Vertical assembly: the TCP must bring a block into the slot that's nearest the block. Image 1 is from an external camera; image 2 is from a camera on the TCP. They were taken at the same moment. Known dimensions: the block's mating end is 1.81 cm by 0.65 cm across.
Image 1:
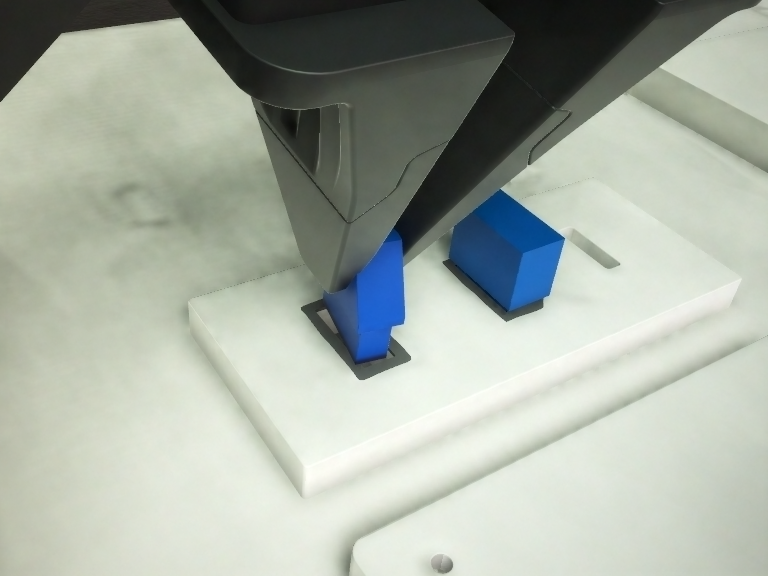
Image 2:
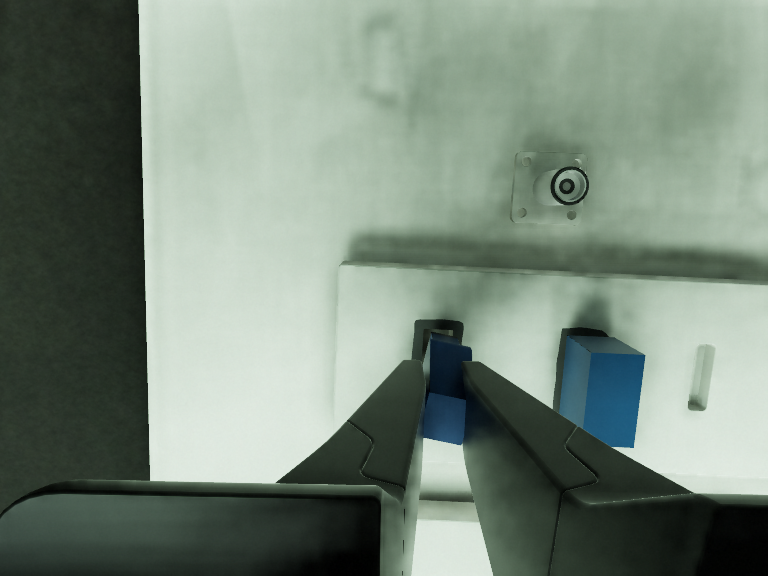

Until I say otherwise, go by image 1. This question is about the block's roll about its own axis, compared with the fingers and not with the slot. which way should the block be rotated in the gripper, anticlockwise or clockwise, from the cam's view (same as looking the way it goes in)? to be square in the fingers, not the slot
anticlockwise
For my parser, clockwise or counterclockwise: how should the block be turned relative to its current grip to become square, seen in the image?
counterclockwise
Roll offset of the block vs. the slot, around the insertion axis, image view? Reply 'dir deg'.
cw 9.5
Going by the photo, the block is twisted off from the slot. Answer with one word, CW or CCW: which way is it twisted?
CW
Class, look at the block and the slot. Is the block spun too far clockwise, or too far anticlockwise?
clockwise
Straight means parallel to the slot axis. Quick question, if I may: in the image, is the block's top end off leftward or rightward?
It is off 2.1° rightward.
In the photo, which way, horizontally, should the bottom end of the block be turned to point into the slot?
Right
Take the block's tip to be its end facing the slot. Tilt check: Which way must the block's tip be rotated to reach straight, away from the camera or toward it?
The tip must be rotated 4.0° toward the camera.
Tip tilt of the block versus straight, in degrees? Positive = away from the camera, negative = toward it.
+4.0°
